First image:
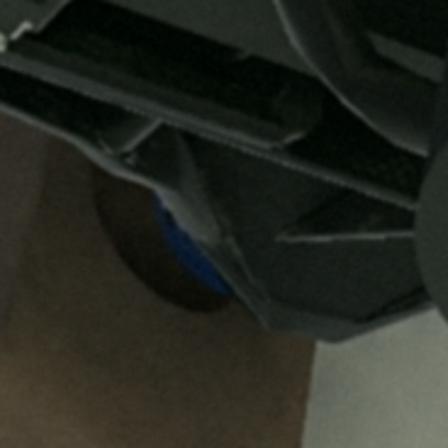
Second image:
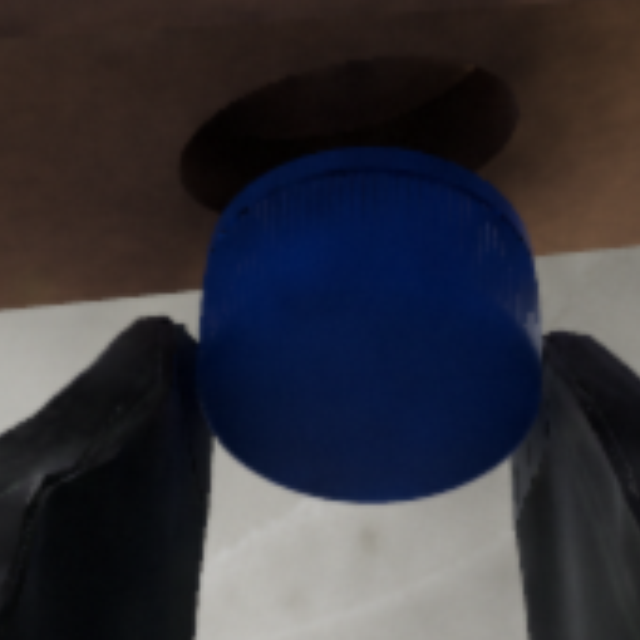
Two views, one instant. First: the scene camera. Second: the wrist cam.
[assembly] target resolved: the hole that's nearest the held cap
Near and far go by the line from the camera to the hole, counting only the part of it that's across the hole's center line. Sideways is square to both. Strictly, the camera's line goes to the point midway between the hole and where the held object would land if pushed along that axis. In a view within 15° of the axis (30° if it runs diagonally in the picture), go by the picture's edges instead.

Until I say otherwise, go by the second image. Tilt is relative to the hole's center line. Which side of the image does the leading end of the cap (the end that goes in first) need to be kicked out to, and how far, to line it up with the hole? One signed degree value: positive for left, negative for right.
8°
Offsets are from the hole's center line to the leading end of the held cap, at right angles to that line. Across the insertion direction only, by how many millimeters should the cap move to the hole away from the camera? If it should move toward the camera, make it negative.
-7.1 mm
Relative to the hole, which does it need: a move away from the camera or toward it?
toward
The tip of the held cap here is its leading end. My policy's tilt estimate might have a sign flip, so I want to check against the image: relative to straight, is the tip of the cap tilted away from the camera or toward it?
The tip is tilted away from the camera.
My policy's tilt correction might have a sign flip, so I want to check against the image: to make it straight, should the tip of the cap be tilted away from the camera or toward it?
The tip should be tilted toward the camera.
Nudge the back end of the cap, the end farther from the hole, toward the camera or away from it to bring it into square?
Away from it
